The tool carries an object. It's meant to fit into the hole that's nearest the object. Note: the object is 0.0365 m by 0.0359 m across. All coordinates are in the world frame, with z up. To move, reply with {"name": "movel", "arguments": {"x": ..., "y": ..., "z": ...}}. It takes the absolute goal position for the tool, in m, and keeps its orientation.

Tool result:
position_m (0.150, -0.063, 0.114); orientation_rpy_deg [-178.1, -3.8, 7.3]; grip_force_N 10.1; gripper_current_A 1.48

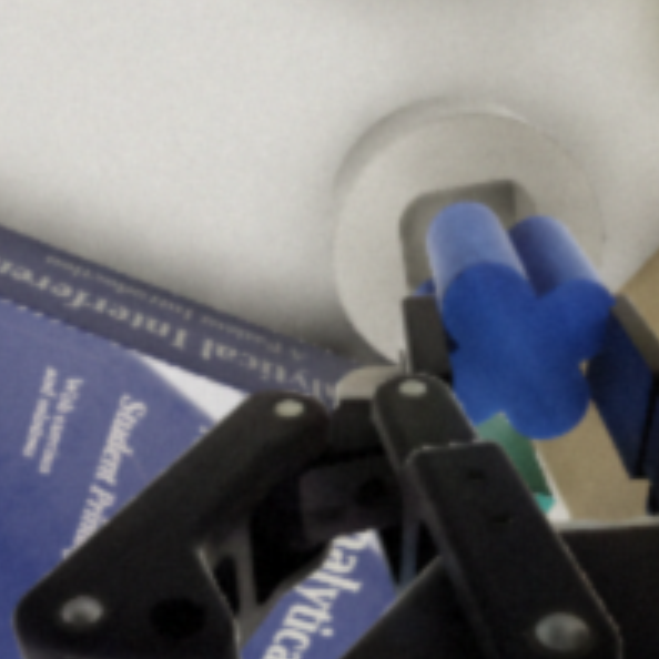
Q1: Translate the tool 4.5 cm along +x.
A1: {"name": "movel", "arguments": {"x": 0.195, "y": -0.063, "z": 0.114}}
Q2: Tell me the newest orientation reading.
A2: [-178.1, -3.8, 7.3]
